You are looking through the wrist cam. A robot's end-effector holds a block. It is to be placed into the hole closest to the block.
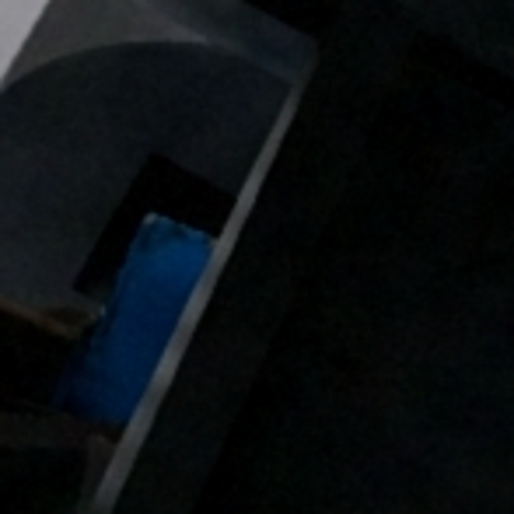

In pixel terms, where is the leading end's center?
[227, 322]
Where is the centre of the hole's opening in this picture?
[213, 283]
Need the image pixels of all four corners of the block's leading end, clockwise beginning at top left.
[147, 205], [389, 314], [287, 410], [94, 328]
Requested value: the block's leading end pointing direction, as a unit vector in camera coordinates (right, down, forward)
[0.28, -0.83, 0.48]
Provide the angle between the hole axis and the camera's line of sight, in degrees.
50.9
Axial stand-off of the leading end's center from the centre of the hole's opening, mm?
9.7 mm
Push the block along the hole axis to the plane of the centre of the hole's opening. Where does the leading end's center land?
[237, 287]
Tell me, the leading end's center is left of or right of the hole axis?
right
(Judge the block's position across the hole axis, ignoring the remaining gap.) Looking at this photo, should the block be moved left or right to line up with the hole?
It should be moved left.
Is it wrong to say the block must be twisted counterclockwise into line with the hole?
Yes
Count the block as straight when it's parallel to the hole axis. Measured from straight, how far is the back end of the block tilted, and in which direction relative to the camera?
4.1°, away from the camera
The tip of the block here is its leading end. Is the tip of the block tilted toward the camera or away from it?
toward
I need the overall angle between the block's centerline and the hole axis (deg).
4.3
